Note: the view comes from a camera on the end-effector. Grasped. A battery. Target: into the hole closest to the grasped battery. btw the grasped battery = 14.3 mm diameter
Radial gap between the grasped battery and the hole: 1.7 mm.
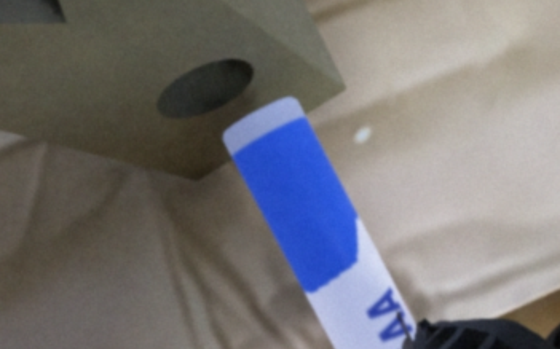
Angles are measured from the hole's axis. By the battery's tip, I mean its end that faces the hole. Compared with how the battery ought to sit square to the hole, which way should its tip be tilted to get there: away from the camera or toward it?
Away from the camera

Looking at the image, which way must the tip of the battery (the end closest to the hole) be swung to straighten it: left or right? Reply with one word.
right

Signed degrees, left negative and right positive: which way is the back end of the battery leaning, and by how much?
+3°

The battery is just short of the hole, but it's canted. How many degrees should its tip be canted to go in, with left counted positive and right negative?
-3°

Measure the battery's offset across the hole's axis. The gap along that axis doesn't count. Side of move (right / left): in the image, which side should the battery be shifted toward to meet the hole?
Left
